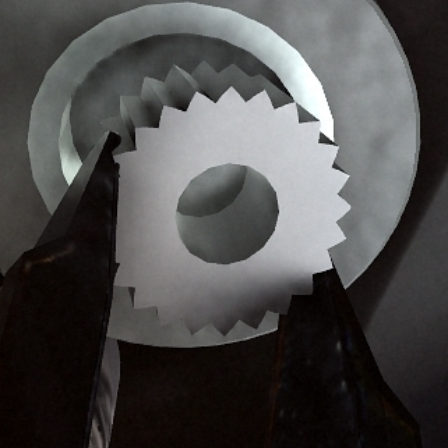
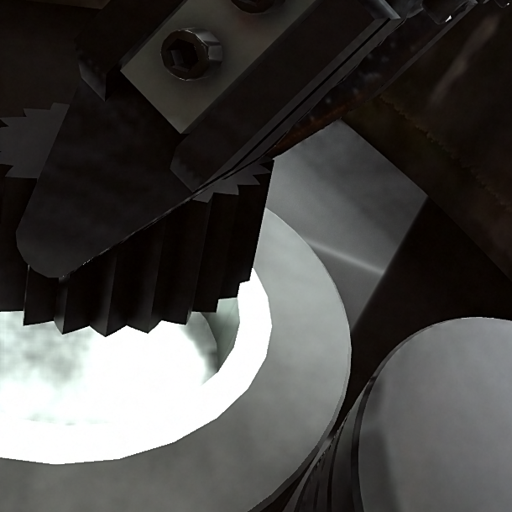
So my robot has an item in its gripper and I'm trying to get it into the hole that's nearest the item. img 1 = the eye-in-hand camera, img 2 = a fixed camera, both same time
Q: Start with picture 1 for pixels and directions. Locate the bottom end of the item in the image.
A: [201, 172]
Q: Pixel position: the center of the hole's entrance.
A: [182, 149]
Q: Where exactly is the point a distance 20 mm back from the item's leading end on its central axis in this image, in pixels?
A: [227, 213]
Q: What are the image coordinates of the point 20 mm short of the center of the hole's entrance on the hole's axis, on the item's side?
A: [177, 203]
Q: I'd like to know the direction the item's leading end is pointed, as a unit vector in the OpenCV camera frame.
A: [-0.24, -0.18, 0.95]
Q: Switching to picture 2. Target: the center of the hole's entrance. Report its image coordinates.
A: [101, 305]
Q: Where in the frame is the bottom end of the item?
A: [124, 260]
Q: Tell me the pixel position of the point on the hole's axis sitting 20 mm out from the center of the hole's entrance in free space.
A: [135, 213]
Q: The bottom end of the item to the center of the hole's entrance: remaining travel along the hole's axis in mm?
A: 6.9 mm
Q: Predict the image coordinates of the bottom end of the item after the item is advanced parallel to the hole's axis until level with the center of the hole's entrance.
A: [113, 290]
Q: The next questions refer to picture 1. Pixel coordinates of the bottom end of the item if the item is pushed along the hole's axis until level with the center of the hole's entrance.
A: [202, 155]
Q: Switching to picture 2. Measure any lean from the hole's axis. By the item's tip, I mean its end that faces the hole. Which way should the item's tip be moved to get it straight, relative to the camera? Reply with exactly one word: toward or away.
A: away
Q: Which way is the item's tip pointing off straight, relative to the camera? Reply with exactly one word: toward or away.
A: toward
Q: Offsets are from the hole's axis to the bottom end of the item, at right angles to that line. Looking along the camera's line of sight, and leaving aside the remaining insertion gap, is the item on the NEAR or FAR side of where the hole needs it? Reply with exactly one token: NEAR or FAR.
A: FAR
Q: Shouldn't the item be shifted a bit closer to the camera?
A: Yes
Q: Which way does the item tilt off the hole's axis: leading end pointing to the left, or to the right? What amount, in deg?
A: right, 9.7°
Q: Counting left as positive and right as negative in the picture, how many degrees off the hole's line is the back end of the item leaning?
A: 9.7°
